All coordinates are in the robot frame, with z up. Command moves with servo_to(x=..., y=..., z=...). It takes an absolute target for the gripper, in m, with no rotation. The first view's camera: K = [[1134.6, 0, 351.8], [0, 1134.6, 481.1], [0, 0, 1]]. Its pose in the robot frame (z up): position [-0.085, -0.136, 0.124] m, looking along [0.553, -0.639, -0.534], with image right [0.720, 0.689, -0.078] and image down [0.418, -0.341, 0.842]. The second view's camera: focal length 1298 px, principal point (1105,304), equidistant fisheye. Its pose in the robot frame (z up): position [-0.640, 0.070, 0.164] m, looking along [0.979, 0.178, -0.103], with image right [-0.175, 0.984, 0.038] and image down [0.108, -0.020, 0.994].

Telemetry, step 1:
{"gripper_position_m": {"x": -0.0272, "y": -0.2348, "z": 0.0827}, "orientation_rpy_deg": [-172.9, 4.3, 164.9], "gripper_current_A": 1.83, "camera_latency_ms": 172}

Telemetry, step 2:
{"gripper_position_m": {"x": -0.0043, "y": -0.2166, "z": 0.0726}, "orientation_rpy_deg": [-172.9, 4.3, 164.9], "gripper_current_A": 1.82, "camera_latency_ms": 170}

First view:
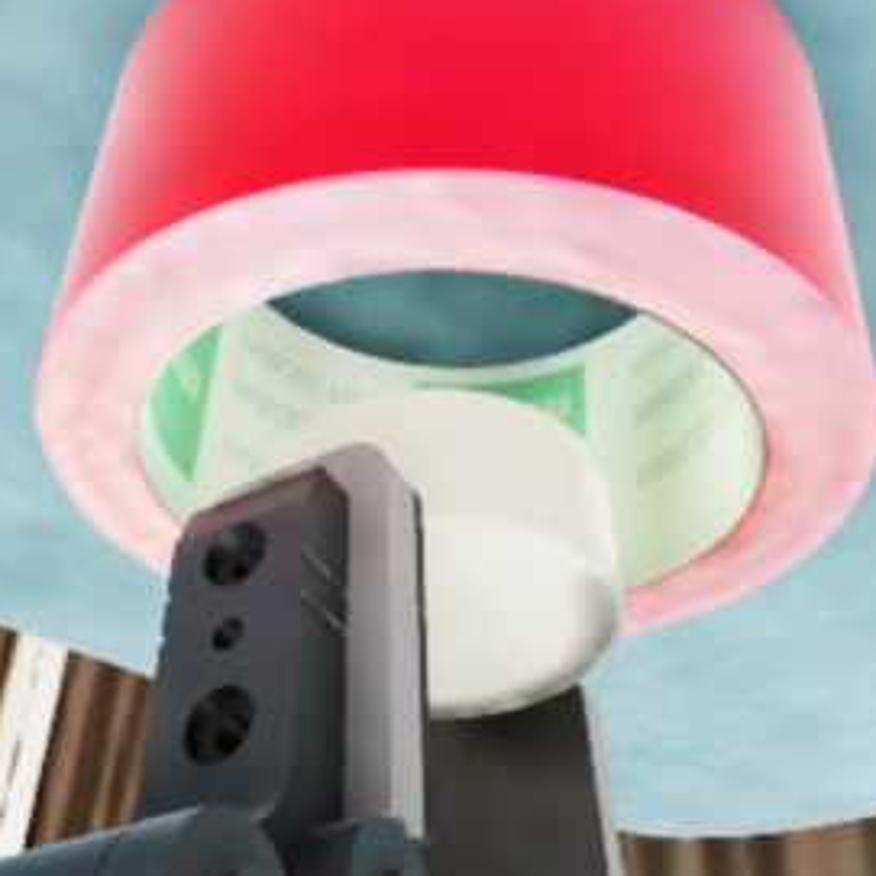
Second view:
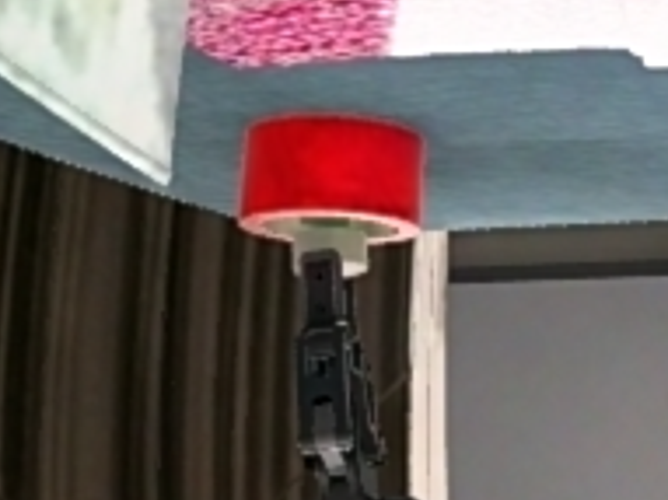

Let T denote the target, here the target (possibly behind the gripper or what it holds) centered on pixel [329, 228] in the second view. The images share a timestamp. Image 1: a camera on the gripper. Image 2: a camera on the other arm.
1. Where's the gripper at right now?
{"x": -0.0043, "y": -0.2166, "z": 0.0726}

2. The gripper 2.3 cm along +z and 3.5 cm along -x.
servo_to(x=-0.0393, y=-0.2166, z=0.0956)

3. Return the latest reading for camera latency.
170 ms
